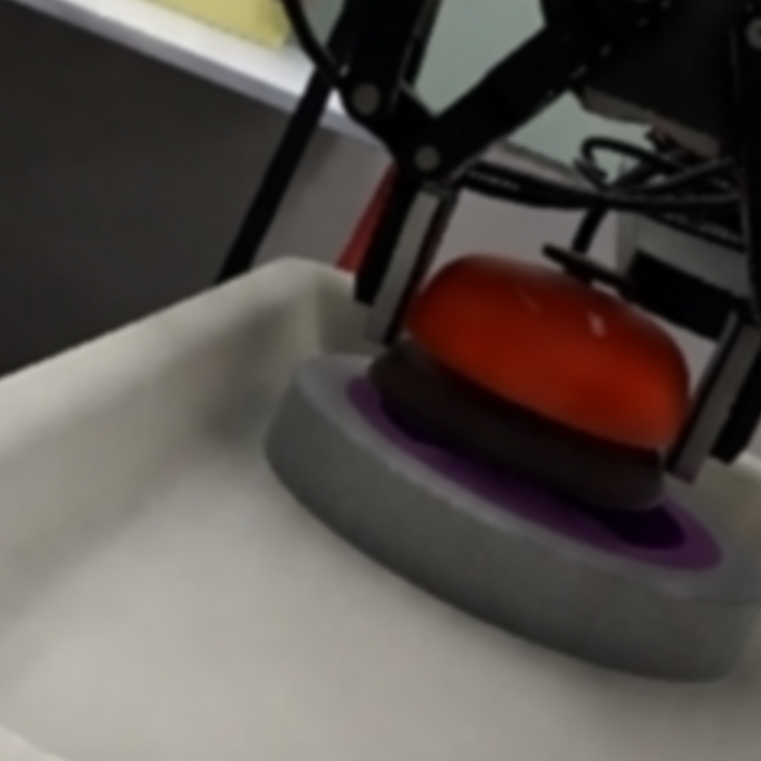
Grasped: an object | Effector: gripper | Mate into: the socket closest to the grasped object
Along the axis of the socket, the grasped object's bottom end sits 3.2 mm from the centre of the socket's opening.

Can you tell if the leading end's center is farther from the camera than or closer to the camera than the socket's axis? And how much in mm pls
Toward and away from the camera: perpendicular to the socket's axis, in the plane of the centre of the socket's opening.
Unclear from this view: probably between 4.0 mm closer and 10.0 mm farther. A closer look or another angle would help.
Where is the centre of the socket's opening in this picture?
(531, 465)
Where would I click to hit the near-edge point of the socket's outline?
(515, 503)
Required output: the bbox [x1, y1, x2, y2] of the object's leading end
[364, 366, 657, 513]
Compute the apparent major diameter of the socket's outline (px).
334
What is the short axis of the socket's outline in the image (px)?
74
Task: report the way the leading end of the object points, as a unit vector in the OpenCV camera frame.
[-0.37, 0.91, 0.18]
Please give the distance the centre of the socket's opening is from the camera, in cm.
35.3 cm
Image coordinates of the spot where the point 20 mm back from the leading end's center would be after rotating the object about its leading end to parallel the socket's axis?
(545, 357)
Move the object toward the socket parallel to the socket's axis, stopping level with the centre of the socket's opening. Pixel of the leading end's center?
(504, 448)
